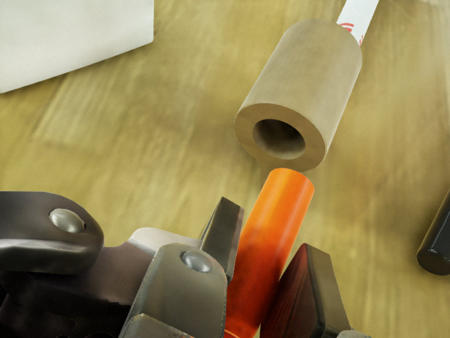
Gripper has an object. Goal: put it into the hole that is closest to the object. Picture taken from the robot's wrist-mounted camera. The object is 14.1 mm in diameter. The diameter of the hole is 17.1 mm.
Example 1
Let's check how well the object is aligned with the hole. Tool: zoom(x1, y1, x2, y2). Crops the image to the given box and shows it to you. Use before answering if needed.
zoom(150, 68, 420, 338)
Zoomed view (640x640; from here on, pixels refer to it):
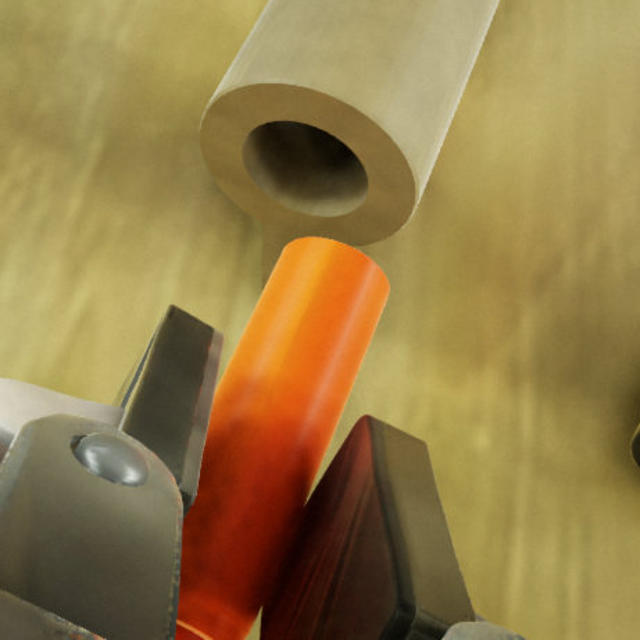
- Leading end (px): (335, 272)
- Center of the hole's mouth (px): (303, 170)
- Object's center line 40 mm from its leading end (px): (204, 571)
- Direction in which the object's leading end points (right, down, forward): [0.42, -0.77, 0.49]
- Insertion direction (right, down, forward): [0.41, -0.74, 0.54]
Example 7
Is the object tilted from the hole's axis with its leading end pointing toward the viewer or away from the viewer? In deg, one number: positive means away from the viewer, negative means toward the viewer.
-4
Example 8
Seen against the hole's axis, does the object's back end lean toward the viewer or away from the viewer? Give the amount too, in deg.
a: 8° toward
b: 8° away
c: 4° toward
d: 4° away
d
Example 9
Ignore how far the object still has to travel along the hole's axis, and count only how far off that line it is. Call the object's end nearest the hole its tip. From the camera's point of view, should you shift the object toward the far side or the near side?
The near side
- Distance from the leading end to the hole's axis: 9.2 mm
